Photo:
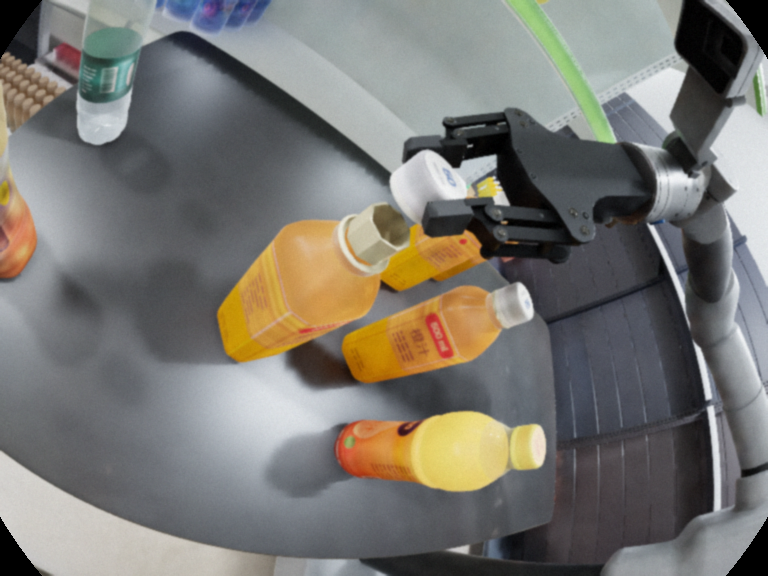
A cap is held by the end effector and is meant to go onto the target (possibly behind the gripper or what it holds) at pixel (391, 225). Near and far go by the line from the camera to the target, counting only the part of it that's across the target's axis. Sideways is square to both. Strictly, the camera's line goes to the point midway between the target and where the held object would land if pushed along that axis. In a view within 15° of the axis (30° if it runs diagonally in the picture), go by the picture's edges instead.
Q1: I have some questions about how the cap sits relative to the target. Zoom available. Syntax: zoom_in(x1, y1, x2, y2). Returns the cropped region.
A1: zoom_in(330, 130, 480, 280)
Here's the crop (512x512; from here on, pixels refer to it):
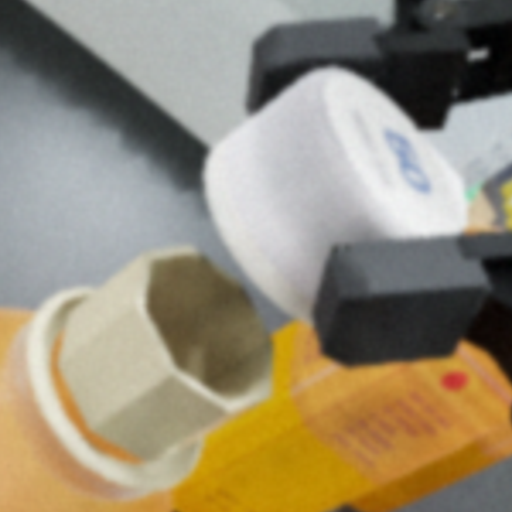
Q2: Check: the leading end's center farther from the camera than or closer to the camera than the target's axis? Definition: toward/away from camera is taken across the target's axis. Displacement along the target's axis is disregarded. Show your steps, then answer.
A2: Leading end at [286, 233], target at [209, 324]
Gap along the axis ≈ 9.4 mm
Pushed straight on, it lands at [241, 265]
Its miss has a component of 60.7 px farther from the camera
Scale that way ≈ 3.79 px/mm
Offset = 60.7 / 3.79 = 16.0 mm
Final answer: Farther
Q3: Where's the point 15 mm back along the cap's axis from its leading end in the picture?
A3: [364, 178]
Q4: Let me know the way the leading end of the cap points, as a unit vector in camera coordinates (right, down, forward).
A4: [-0.66, 0.35, 0.67]
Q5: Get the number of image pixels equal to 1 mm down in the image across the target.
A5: 7.3
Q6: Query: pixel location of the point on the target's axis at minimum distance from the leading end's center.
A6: [257, 291]
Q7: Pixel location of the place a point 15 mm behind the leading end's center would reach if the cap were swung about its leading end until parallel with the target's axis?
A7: [365, 179]
